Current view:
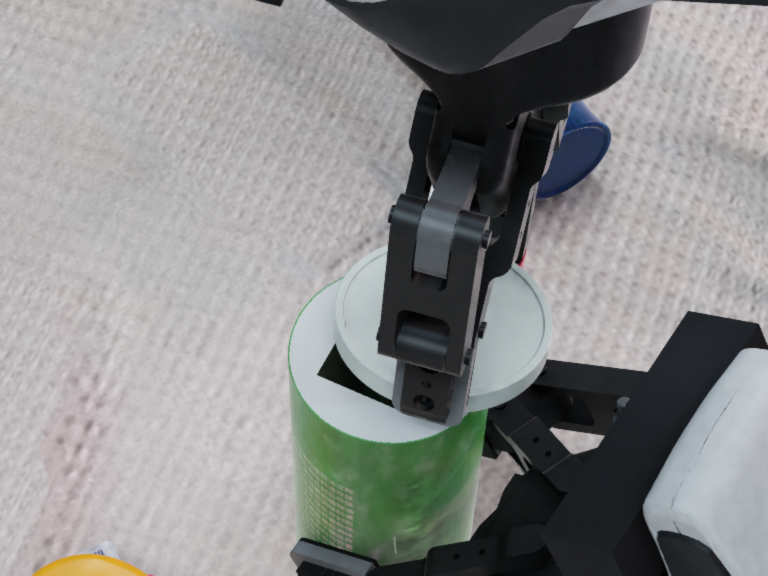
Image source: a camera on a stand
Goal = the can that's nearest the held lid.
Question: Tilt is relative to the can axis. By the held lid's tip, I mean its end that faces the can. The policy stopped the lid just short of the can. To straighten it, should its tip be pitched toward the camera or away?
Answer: Its tip should be pitched away from the camera.
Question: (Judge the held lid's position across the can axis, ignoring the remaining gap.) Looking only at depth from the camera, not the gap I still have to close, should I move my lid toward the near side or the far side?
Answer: Toward the near side.
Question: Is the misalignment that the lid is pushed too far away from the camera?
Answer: Yes
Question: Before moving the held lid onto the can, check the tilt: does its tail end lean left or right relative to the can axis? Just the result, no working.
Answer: Right
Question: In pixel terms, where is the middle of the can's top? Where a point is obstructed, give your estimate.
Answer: (391, 352)
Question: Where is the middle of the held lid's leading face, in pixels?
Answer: (441, 331)
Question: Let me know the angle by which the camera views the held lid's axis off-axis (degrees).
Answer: 43.8 degrees
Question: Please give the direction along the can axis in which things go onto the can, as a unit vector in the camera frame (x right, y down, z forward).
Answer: [-0.03, 0.55, 0.83]
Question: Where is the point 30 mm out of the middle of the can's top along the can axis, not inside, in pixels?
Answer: (394, 301)
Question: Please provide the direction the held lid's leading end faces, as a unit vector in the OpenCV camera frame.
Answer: [-0.09, 0.70, 0.71]
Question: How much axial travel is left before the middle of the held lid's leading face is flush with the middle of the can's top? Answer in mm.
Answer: 8.1 mm
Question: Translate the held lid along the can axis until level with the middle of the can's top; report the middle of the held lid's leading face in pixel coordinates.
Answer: (440, 344)
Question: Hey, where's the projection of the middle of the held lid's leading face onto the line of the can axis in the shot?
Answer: (392, 339)
